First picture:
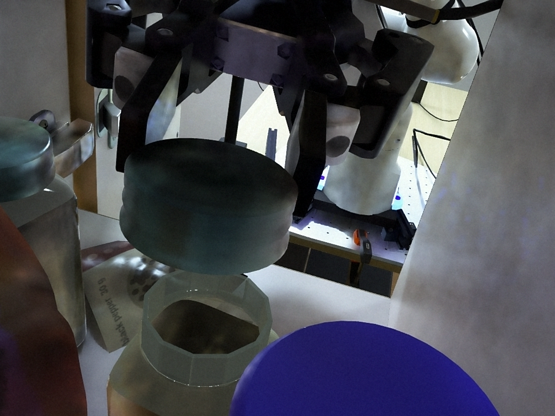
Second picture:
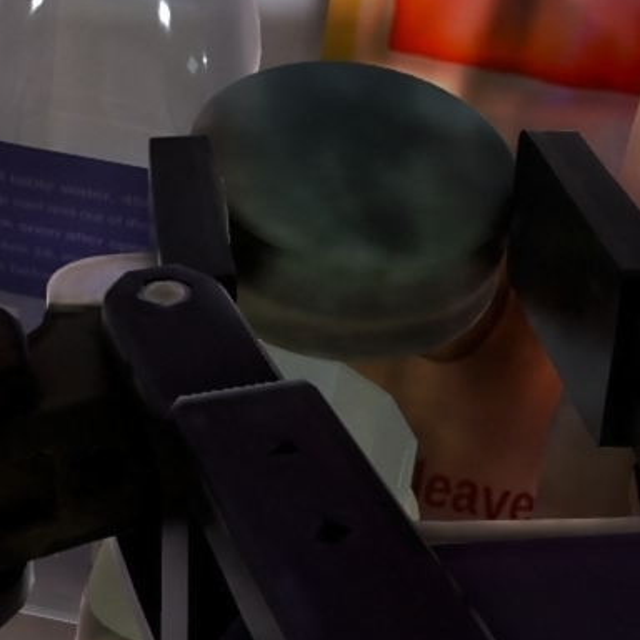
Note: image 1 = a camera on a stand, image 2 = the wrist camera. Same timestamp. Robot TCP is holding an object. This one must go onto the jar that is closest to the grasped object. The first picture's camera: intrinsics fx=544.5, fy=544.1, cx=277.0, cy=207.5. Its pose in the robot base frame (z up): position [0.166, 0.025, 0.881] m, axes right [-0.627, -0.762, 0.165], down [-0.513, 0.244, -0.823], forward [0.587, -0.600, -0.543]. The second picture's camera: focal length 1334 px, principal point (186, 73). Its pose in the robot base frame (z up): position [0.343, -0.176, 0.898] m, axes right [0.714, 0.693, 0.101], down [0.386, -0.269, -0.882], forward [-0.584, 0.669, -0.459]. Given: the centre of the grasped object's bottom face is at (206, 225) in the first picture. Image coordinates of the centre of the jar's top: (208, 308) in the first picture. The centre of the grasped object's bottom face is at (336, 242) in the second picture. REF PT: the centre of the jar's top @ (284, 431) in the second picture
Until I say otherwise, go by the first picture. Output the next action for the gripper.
Tilt the object's upper end 3° left and 6° to the near side, pivoting on its lower end. Move the object 3 mm right and 2 mm to the far side. Then slide it straight on.
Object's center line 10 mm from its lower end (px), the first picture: (212, 192)
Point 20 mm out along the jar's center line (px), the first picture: (215, 256)
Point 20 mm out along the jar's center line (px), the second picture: (303, 322)
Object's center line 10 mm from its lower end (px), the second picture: (346, 185)
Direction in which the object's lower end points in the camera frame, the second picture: [-0.07, 0.83, 0.56]
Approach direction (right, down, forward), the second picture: [-0.10, 0.88, 0.46]
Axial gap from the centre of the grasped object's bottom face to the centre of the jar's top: 32 mm
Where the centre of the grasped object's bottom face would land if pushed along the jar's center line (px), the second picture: (303, 418)
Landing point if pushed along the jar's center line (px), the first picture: (196, 312)
